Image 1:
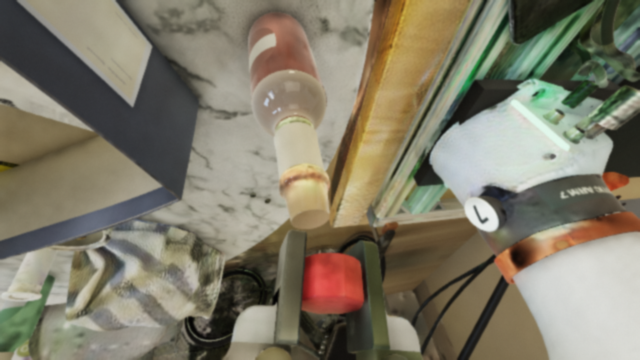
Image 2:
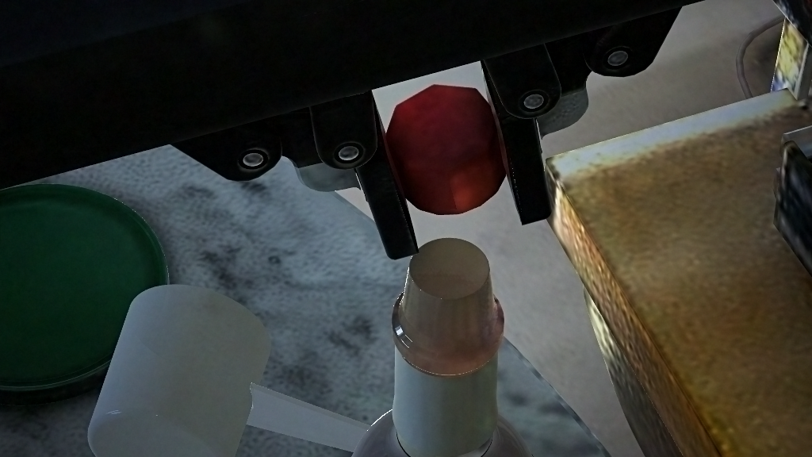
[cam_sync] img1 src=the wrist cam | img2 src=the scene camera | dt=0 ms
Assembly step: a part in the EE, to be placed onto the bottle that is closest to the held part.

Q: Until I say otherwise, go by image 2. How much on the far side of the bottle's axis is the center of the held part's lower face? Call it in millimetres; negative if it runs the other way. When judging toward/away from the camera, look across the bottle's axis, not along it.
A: 7.1
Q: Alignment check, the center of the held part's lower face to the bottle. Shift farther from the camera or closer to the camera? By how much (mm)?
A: closer, 7.1 mm
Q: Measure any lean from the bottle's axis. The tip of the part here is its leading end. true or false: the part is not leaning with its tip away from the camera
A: false
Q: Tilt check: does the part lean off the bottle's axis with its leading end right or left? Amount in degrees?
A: right, 11°
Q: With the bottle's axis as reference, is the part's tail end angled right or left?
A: left
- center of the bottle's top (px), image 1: [310, 220]
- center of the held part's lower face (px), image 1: [329, 265]
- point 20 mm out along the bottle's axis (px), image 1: [318, 261]
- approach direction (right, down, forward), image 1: [-0.18, -0.78, 0.60]
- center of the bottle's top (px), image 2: [449, 267]
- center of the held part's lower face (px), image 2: [452, 169]
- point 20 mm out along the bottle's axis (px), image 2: [451, 208]
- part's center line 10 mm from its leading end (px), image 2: [444, 140]
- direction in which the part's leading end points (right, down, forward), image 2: [0.18, 0.59, 0.79]
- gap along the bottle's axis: 24.7 mm
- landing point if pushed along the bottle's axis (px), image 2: [449, 243]
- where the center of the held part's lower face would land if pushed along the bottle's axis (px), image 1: [317, 212]
